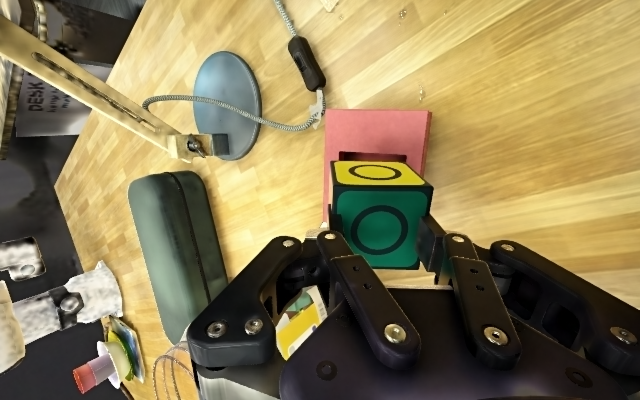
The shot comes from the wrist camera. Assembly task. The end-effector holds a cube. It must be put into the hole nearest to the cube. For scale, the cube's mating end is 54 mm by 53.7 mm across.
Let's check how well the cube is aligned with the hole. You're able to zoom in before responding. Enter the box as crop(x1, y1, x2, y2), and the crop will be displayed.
crop(280, 110, 420, 250)
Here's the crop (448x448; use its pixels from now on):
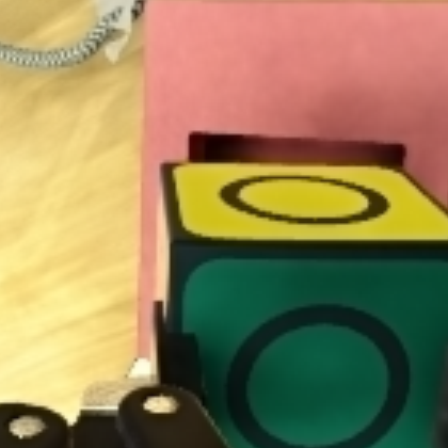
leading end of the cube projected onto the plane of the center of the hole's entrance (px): (289, 247)
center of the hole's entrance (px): (286, 242)
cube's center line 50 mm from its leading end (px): (312, 374)
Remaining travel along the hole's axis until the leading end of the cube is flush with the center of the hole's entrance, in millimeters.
Hard to tell when looking along the axis: probably 22 to 47 mm. A side view would help.
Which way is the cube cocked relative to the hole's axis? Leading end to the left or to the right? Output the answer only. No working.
left
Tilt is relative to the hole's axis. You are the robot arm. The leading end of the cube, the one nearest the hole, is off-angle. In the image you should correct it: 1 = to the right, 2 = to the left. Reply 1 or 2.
1
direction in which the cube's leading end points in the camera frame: [0.01, -0.37, 0.93]
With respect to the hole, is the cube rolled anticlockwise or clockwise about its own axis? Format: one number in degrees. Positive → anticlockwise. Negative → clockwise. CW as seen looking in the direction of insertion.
-0.6
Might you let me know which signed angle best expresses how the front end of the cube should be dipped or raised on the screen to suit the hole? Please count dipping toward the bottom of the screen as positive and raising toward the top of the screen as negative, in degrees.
+5.9°
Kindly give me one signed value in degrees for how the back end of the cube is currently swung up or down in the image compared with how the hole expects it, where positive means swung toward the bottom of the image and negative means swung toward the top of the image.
+5.9°
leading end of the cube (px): (271, 274)
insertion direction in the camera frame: [0.30, -0.26, 0.92]
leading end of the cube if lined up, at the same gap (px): (268, 269)
